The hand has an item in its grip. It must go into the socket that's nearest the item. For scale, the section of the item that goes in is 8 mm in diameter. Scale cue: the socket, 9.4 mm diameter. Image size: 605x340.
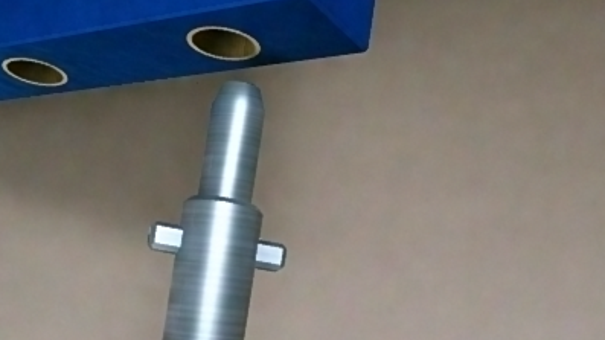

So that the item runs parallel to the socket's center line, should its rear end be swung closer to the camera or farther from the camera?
Closer

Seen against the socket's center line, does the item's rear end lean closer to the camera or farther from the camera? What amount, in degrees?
5 degrees farther

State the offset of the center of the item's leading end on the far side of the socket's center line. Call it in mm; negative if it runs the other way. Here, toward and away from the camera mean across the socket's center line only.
1.2

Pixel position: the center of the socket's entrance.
[223, 43]

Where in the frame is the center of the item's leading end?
[241, 85]

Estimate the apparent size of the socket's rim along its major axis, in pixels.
65

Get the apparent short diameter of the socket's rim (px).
27

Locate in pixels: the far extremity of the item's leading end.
[240, 92]

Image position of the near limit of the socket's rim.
[225, 29]

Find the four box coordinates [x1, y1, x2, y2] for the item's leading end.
[220, 78, 263, 93]

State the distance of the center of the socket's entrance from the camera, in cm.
16.5 cm

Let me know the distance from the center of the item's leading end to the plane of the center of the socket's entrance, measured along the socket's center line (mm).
5.3

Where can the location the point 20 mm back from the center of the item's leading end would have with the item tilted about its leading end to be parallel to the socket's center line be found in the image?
[221, 218]

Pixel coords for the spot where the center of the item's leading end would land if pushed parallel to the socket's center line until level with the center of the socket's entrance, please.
[247, 51]
